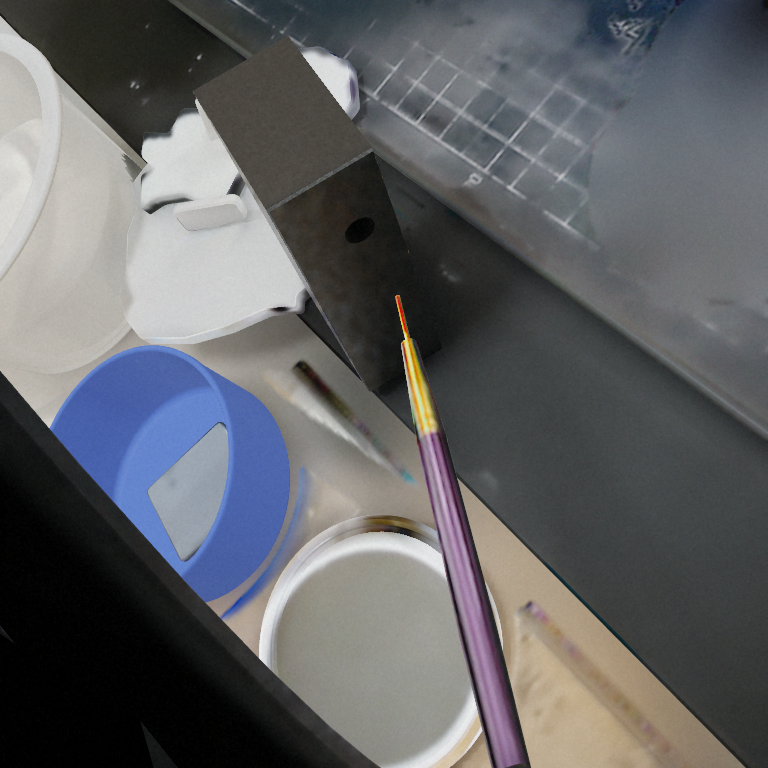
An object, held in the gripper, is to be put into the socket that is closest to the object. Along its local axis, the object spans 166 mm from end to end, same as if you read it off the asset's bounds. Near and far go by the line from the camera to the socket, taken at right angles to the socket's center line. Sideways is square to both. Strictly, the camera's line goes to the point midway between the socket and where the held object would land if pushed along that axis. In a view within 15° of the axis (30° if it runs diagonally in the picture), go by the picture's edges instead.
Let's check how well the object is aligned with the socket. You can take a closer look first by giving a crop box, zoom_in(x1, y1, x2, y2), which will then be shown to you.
zoom_in(250, 190, 530, 470)
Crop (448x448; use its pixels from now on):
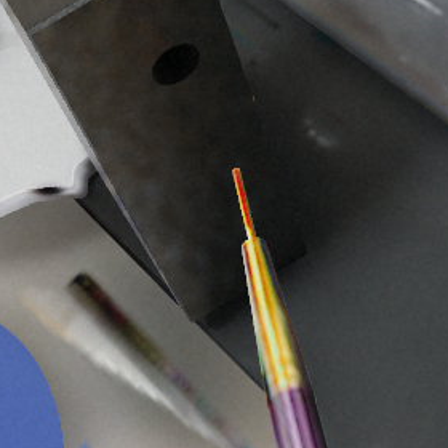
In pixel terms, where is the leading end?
x=236, y=170
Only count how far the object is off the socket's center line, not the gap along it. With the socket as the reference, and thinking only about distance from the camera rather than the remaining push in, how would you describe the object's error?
Further from the camera than the target
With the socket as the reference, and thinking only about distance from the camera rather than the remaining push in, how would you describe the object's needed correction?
Closer to the camera
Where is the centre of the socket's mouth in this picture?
x=176, y=64
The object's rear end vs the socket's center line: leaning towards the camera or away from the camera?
Towards
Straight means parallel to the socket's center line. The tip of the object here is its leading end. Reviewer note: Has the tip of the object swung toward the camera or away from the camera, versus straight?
The tip has swung 12° away from the camera.
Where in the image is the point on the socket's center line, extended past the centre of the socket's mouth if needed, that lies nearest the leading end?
x=225, y=136
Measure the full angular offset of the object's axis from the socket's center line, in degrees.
19°
